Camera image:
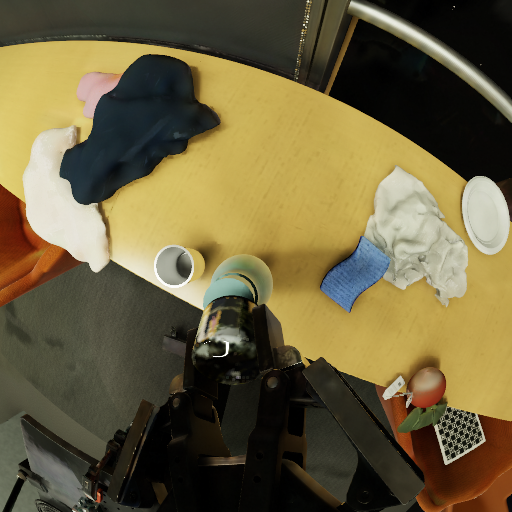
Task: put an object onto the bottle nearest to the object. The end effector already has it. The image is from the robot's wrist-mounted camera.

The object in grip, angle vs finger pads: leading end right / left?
Left
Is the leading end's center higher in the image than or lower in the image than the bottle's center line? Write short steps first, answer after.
Leading end at [234, 320], bottle at [228, 304]
Gap along the axis ≈ 8.8 mm
Pushed straight on, it lands at [235, 316]
Its miss has a component of 12.6 px down in the image
Scale that way ≈ 1.59 px/mm
Offset = 12.6 / 1.59 = 7.9 mm
Final answer: Lower
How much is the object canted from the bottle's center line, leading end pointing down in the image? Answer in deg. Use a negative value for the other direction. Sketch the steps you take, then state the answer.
Leading end at [234, 320]
30 mm back along its center line: [230, 359]
If it were straight, that would be at [227, 334]
The difference has a component of 27.6 px down in the image
At about 1.93 px/mm, that's 27.6 / 1.93 = 14.3 mm
Its back end leans asin(14.3 / 30) = 28° that way, so its leading end points up in the image
Final answer: -28
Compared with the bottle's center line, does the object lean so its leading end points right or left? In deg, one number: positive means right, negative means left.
-1
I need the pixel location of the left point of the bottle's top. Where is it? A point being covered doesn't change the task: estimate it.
[202, 303]
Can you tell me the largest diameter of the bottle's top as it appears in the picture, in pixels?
52
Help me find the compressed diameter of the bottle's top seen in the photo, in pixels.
50
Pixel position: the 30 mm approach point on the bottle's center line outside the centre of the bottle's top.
[221, 313]
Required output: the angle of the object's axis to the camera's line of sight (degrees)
42
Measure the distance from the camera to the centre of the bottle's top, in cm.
16.1 cm
